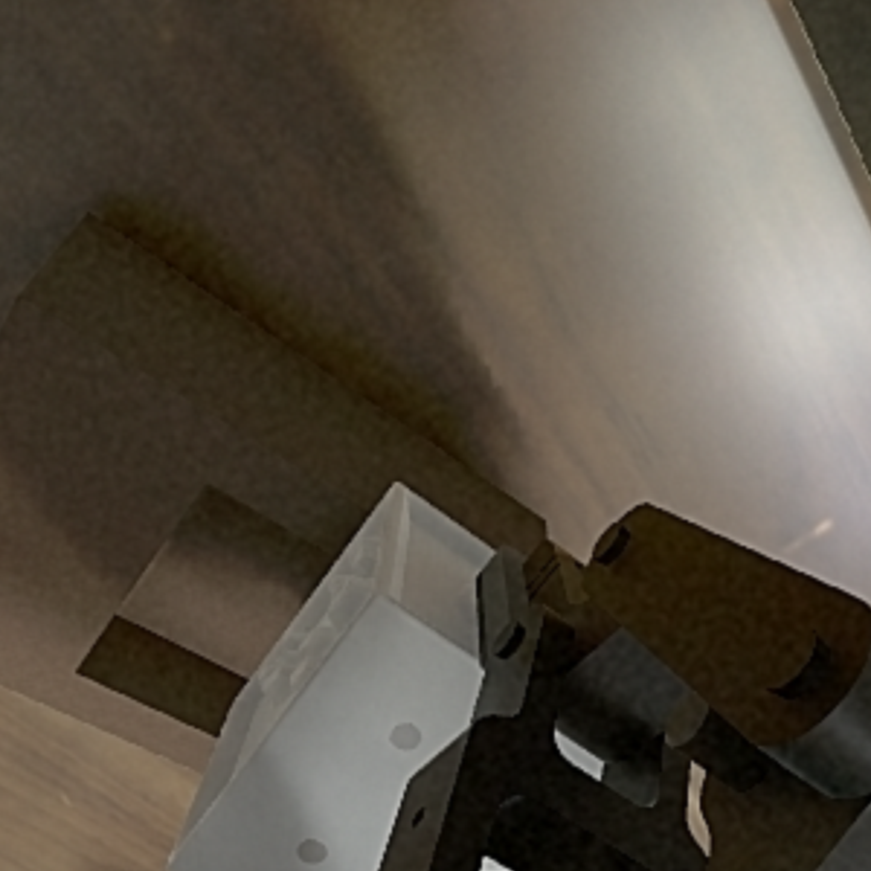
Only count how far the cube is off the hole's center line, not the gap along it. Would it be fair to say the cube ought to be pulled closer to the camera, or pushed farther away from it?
pushed
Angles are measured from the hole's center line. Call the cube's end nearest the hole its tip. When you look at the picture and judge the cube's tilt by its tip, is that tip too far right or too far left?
The tip is too far right.
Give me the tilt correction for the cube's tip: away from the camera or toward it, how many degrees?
Toward the camera, 15°
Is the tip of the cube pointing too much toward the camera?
No
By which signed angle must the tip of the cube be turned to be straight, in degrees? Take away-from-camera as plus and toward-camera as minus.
-15°
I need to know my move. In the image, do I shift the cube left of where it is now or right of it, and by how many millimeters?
Left of it, 31 mm
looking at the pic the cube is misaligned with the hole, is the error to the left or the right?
to the right
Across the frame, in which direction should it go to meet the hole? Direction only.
left
